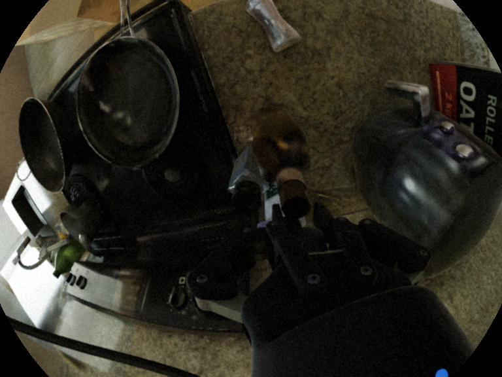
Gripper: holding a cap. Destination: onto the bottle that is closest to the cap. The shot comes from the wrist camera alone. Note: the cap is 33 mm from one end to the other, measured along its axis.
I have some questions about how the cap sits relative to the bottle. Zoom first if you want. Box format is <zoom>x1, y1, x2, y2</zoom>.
<zoom>250, 190, 350, 290</zoom>
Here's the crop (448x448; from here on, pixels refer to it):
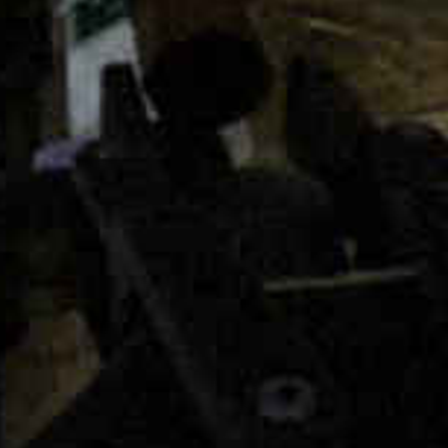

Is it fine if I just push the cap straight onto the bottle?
Not yet. Tilt the cap's back end 4 degrees to the near side, pivoting on its leading end. Move the cap 10.3 mm to the near side. Then slide it straight on.
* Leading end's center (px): [243, 219]
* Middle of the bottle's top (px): [210, 83]
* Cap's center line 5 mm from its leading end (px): [248, 242]
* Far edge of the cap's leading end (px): [253, 267]
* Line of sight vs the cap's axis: 54 degrees
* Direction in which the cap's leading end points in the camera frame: [0.02, -0.60, 0.80]
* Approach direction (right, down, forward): [0.04, -0.54, 0.84]

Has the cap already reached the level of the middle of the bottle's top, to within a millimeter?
No
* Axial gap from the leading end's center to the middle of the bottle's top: 25.7 mm
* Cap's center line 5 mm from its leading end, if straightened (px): [247, 241]
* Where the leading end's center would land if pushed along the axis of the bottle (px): [221, 122]
